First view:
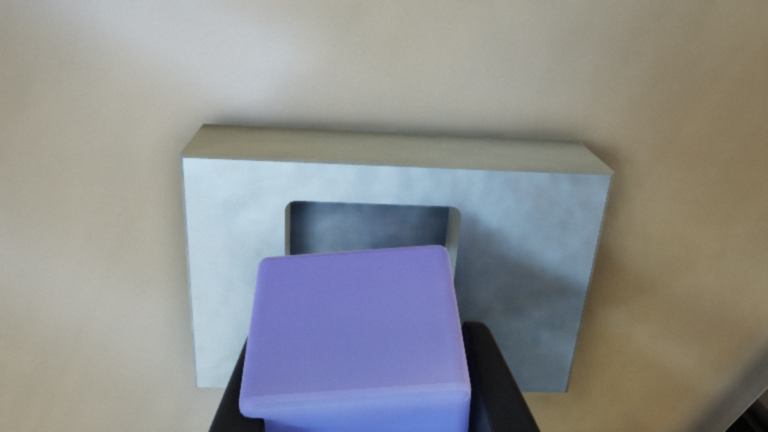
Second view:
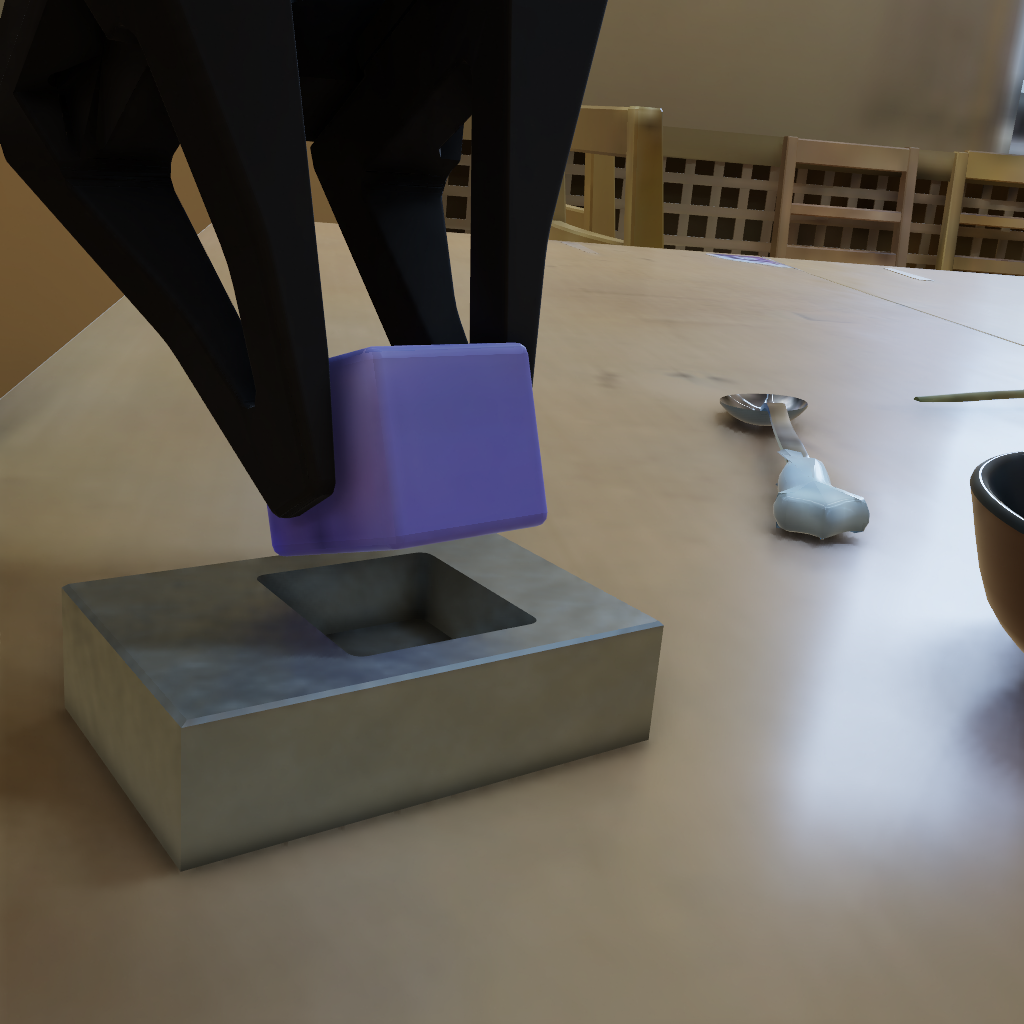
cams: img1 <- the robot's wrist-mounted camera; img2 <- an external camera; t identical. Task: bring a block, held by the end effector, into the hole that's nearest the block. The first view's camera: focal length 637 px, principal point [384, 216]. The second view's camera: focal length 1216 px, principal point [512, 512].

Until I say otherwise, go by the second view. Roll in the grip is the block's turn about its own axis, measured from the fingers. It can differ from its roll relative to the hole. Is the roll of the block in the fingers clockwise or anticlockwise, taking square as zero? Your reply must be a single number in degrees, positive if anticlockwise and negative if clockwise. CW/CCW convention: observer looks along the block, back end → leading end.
+8

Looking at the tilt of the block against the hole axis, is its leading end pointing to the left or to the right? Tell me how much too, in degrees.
11 deg right

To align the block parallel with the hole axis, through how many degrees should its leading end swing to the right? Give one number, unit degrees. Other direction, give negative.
-11

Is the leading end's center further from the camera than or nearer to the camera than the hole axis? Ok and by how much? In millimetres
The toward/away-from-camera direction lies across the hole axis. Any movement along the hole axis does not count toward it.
0.6 mm further

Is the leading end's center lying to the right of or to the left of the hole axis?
Right

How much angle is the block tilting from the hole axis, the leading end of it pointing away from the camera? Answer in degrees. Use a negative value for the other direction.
-16

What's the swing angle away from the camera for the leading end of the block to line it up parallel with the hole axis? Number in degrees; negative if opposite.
+16

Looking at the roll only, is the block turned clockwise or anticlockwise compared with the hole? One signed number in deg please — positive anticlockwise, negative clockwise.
+8
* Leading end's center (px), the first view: [360, 309]
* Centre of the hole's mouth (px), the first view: [369, 286]
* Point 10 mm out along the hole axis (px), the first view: [371, 316]
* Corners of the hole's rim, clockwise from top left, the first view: [284, 200], [462, 206], [444, 361], [284, 358]
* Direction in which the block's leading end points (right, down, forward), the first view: [-0.04, -0.68, 0.73]
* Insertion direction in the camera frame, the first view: [-0.05, -0.39, 0.92]
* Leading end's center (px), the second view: [410, 541]
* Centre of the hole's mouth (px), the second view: [394, 598]
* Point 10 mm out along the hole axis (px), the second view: [398, 533]
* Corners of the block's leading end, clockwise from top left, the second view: [269, 558], [423, 533], [553, 524], [394, 551]
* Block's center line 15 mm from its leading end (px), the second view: [397, 437]
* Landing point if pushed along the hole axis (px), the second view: [406, 597]
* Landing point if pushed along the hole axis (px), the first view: [359, 283]

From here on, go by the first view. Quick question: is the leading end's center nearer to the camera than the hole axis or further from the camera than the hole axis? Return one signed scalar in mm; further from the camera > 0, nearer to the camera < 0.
-0.6
